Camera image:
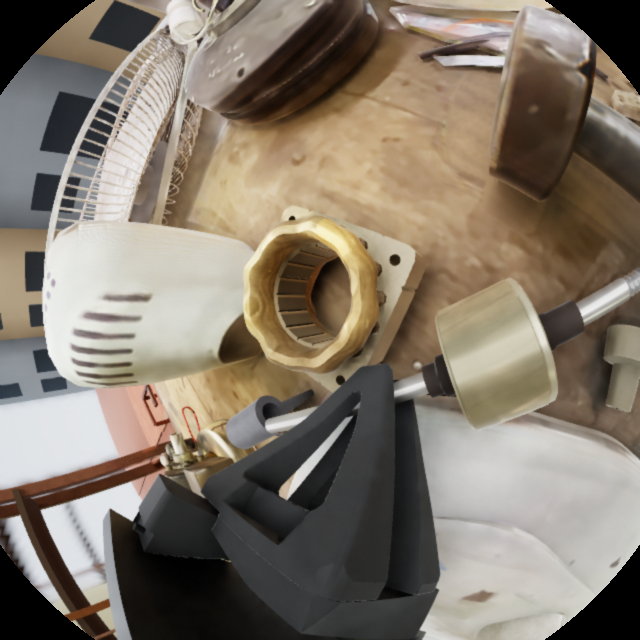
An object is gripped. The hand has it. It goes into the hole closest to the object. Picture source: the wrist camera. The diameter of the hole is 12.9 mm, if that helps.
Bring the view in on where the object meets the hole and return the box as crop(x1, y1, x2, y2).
crop(220, 380, 320, 480)
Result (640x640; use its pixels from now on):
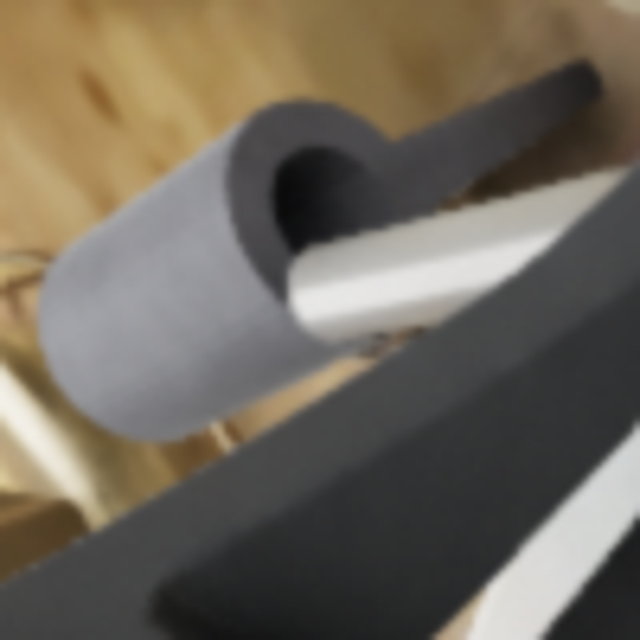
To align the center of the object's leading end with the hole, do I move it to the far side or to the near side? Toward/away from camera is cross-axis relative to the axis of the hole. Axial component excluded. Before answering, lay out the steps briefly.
Leading end at (318, 295), hole at (336, 215)
Gap along the axis ≈ 1.3 mm
Pushed straight in, it lands at (309, 300)
Its miss has a component of 68.6 px to the near side
Scale that way ≈ 9.0 px/mm
Offset = 68.6 / 9.0 = 7.6 mm
Answer: far side
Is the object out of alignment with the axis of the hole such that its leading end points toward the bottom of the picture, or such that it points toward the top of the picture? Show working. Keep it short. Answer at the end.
Leading end at (318, 295)
20 mm back along its center line: (494, 256)
If it were straight, that would be at (470, 208)
The difference has a component of 54.2 px toward the bottom of the picture
At about 13.61 px/mm, that's 54.2 / 13.61 = 4.0 mm
Its rear end leans asin(4.0 / 20) = 12° that way, so its leading end points toward the top of the picture
Answer: up
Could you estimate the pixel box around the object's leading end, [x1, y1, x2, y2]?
[279, 247, 355, 343]
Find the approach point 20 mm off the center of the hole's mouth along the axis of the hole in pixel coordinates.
(483, 123)
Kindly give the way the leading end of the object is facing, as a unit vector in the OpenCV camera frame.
[-0.76, 0.40, 0.51]
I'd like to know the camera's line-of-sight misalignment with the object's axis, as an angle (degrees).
41°
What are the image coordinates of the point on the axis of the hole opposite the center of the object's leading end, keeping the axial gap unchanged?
(345, 209)
